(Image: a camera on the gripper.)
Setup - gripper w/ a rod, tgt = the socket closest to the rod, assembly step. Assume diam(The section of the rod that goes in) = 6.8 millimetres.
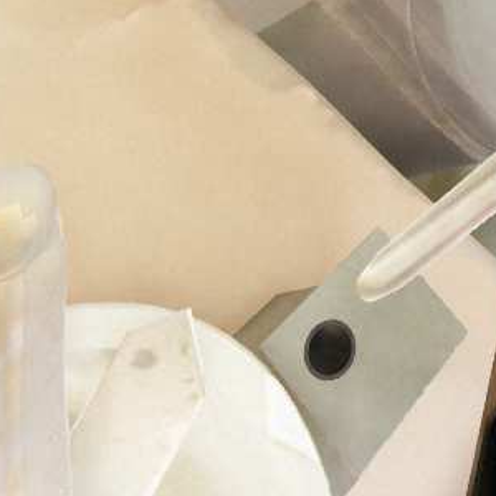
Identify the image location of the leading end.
(369, 285)
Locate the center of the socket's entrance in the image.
(330, 349)
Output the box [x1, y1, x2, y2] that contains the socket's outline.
[308, 324, 351, 375]
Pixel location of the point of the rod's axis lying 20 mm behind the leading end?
(426, 239)
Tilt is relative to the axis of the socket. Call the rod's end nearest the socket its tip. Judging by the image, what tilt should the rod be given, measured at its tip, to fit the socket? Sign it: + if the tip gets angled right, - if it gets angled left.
8°
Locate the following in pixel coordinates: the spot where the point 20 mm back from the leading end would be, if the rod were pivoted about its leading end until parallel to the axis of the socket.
(414, 224)
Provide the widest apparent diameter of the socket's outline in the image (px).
52
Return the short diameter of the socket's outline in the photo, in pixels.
43
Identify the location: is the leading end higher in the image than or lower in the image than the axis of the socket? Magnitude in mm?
4.7 mm lower
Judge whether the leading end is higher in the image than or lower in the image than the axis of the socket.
Lower
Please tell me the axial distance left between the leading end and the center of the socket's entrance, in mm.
31.9
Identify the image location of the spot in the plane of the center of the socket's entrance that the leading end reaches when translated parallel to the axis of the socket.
(306, 372)
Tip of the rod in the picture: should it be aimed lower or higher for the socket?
lower
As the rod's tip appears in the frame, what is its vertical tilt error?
Tip tilted up
